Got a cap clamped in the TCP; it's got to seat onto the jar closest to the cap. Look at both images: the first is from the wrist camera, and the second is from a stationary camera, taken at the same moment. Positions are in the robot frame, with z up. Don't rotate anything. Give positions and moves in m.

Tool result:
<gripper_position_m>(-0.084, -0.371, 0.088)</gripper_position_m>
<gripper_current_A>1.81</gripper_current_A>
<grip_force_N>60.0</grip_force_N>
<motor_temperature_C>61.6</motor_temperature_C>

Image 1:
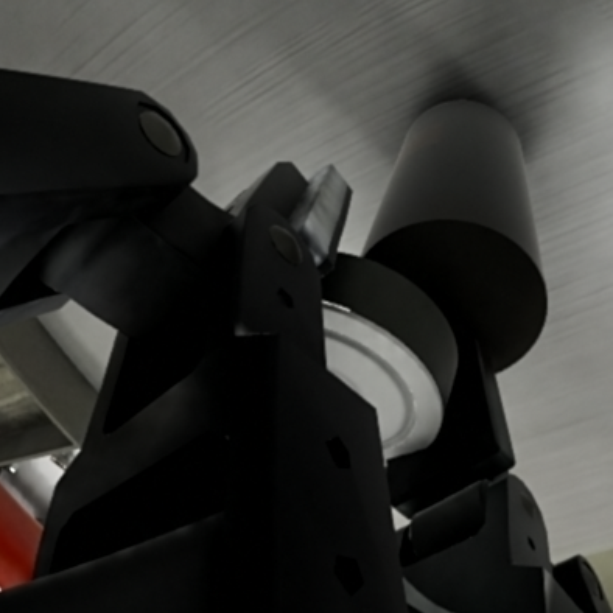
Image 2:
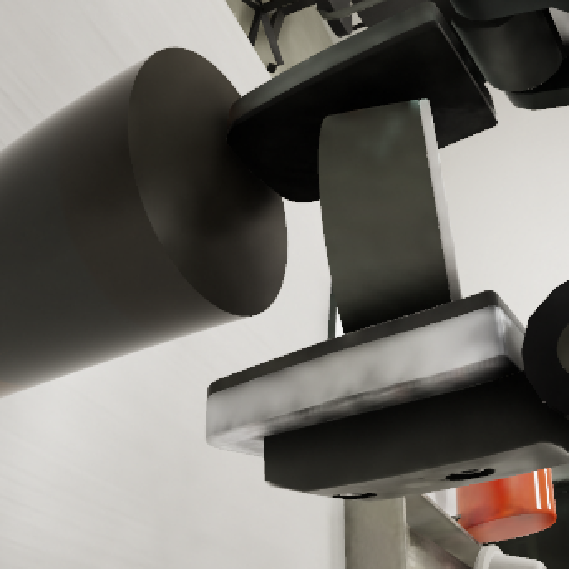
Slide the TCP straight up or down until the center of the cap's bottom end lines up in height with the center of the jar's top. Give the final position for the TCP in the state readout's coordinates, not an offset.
(-0.084, -0.371, 0.073)
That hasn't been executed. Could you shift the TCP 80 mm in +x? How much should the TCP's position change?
(0.080, 0.000, 0.000)
